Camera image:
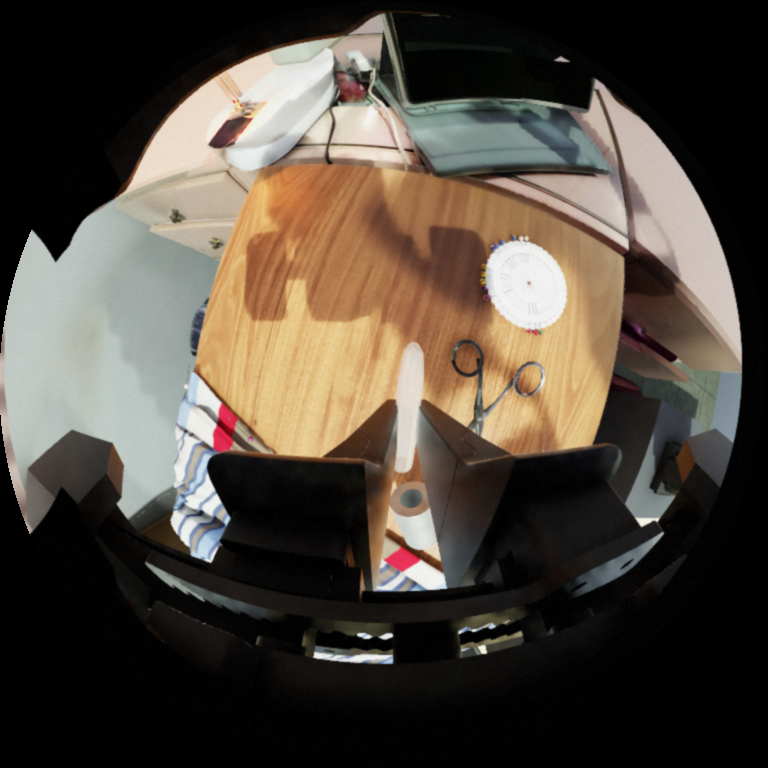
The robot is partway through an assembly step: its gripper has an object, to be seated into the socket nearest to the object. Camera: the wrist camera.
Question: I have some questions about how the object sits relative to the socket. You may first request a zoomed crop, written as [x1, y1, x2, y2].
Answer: [280, 400, 450, 570]
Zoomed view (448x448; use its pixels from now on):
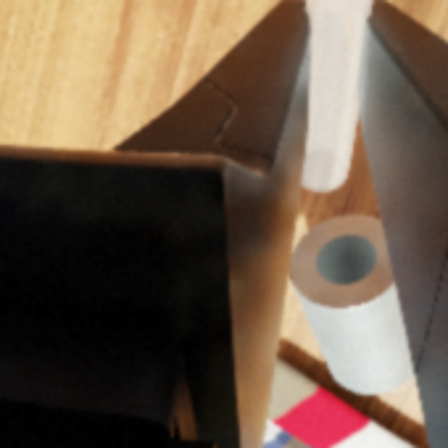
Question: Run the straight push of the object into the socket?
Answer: Not yet. Tilt the object's tail end 13 deg to the left and 12 deg further from the camera, pivoting on its leading end. Then push it straight in.
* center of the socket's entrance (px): x=346, y=259
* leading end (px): x=320, y=168
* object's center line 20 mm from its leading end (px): x=328, y=103
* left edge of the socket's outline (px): x=316, y=268
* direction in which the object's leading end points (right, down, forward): [-0.01, 0.77, 0.64]
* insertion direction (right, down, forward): [0.24, 0.84, 0.48]
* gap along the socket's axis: 30.9 mm
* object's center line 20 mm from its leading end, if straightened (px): x=297, y=91
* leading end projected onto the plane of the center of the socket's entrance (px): x=348, y=259
